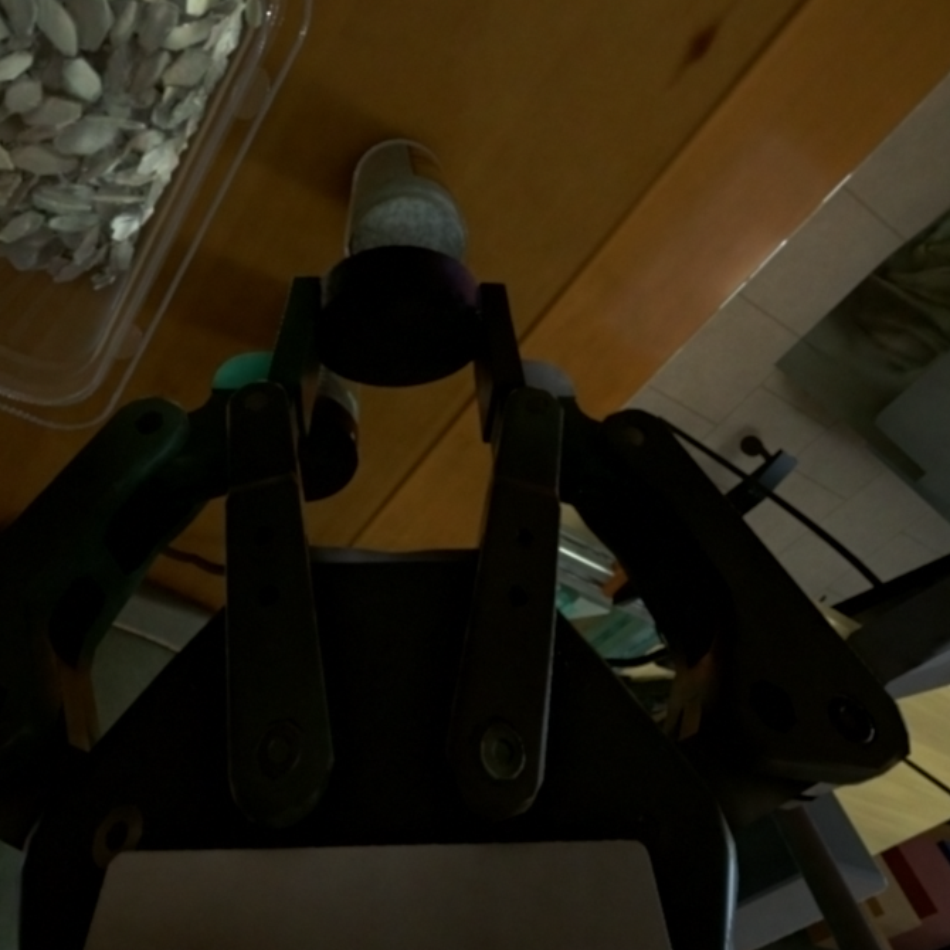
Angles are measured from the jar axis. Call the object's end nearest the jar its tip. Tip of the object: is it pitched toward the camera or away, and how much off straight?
Toward, 23°

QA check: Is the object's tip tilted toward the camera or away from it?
The tip is tilted 23° toward the camera.

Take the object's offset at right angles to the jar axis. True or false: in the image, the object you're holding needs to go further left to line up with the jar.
False

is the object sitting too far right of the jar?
no

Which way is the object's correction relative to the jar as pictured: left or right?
Right
